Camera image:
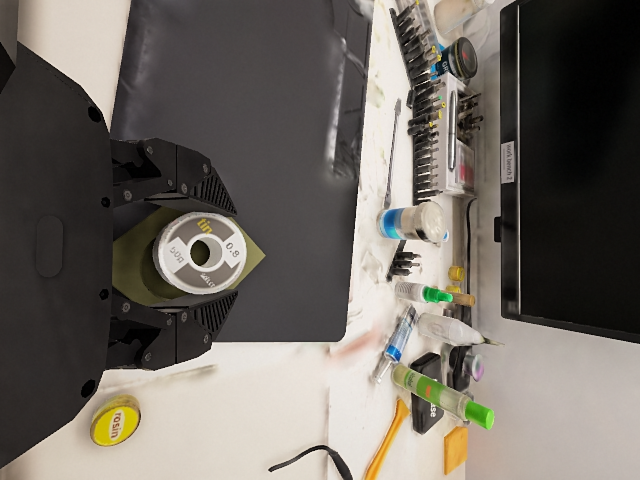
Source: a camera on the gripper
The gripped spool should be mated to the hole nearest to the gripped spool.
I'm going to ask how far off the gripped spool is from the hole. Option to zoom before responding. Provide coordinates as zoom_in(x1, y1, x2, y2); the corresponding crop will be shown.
zoom_in(110, 200, 300, 390)
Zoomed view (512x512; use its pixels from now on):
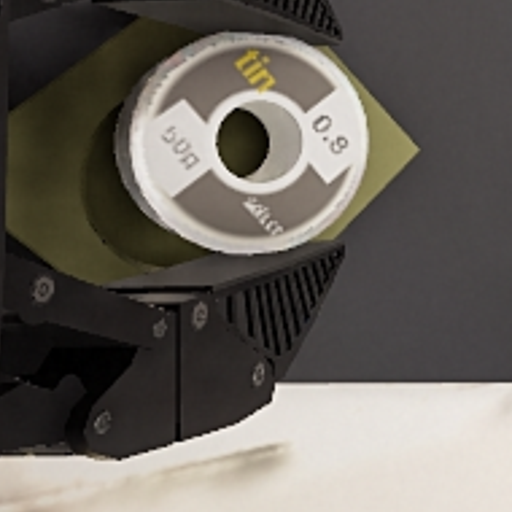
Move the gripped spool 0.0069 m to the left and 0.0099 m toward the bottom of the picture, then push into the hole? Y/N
No. Swing the gripped spool's rear end 2 deg to the left, pivoting on its leading end. Then make that move, and guide it straight in.
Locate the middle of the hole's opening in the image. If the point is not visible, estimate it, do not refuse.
(202, 177)
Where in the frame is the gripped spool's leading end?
(231, 143)
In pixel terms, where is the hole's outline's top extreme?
(203, 75)
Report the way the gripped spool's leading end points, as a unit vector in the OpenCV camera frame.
[-0.62, 0.03, 0.79]
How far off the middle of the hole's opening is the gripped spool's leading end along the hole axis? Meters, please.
Hard to tell from nearly end-on: probably 0.0010 to 0.0250 m. A side view would help.
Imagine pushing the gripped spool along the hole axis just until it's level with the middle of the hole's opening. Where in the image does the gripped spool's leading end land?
(228, 142)
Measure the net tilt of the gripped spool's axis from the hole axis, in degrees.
3 deg
